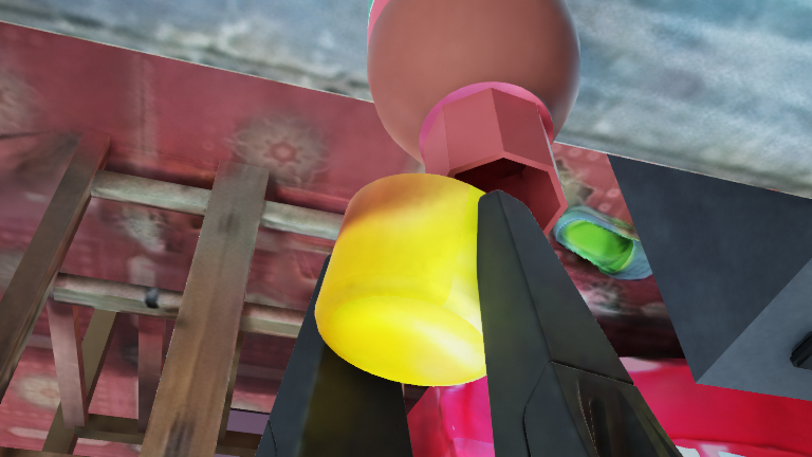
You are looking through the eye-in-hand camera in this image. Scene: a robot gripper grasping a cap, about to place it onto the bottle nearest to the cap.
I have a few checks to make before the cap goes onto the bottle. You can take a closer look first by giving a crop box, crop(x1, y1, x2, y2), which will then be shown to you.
crop(200, 0, 620, 420)
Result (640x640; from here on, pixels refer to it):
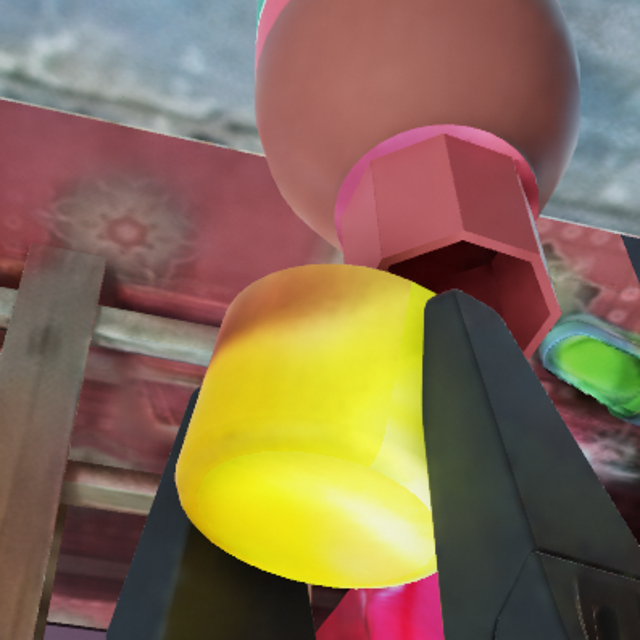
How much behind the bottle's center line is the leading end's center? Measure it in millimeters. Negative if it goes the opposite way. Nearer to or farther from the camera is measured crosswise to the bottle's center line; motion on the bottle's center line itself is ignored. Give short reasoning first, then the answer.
Leading end at [354, 346], bottle at [455, 316]
Gap along the axis ≈ 7.5 mm
Pushed straight on, it lands at [351, 308]
Its miss has a component of 21.4 px toward the viewer
Scale that way ≈ 5.59 px/mm
Offset = 21.4 / 5.59 = 3.8 mm
=> -3.8
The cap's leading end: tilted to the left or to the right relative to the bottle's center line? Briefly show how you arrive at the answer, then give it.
Leading end at [354, 346]
20 mm back along its center line: [326, 475]
If it were straight, that would be at [362, 464]
The difference has a component of 38.6 px to the left
At about 8.58 px/mm, that's 38.6 / 8.58 = 4.5 mm
Its tail end leans asin(4.5 / 20) = 13° that way, so its leading end points to the right
=> Right
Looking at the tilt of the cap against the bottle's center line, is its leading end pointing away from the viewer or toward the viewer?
Toward
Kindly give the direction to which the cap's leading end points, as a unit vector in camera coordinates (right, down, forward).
[0.18, -0.76, 0.63]
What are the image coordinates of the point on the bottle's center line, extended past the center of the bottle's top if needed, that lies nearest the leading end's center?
[461, 354]
